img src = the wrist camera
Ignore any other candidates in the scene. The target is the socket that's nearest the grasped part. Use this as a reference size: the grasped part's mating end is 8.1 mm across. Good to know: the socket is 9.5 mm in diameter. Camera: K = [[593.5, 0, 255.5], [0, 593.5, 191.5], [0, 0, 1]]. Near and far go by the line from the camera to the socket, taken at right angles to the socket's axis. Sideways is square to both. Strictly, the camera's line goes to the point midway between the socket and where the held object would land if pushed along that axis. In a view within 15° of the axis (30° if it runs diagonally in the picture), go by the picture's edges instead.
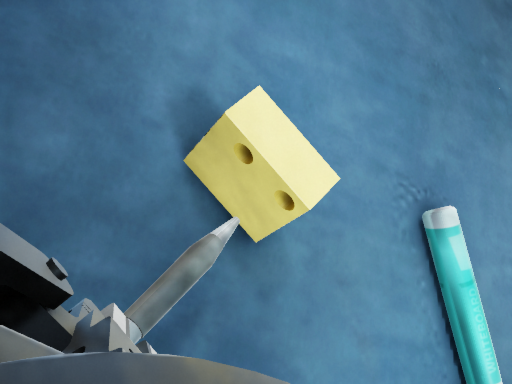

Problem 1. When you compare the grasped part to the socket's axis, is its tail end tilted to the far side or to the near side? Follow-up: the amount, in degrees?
6° to the near side
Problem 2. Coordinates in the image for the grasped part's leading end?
(236, 219)
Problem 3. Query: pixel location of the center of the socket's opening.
(284, 200)
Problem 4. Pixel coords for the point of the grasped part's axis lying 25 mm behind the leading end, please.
(193, 263)
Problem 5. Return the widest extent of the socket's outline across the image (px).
25
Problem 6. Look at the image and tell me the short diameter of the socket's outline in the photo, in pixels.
14
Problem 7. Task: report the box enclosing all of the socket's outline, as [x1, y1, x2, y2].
[274, 190, 294, 210]
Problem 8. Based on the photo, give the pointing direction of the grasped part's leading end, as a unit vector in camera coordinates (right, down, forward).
[0.55, -0.55, 0.63]
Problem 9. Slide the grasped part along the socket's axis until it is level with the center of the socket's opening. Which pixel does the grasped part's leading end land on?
(274, 184)
